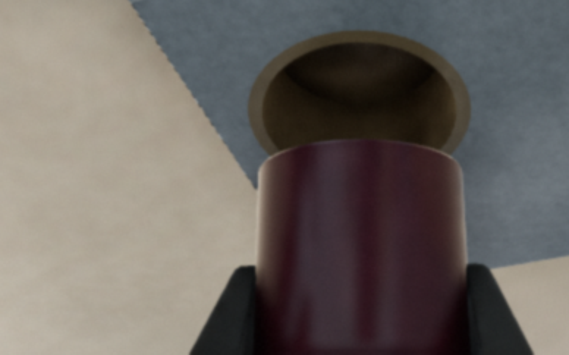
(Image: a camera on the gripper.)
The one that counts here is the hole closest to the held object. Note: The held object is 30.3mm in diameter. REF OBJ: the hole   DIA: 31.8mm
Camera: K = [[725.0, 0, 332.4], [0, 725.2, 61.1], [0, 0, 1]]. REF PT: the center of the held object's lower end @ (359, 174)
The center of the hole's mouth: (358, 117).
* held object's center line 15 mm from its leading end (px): (360, 276)
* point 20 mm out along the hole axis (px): (358, 216)
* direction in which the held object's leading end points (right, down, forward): [0.01, -0.89, 0.45]
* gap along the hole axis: 12.6 mm
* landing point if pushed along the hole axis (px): (359, 114)
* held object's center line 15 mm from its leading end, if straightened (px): (359, 260)

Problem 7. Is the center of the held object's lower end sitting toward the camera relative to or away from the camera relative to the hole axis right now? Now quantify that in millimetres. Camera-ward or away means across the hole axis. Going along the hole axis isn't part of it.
toward, 0.6 mm

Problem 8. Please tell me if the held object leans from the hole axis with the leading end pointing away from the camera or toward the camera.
toward

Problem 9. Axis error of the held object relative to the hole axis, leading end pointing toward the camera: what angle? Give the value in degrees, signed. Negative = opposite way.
22
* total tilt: 22 degrees
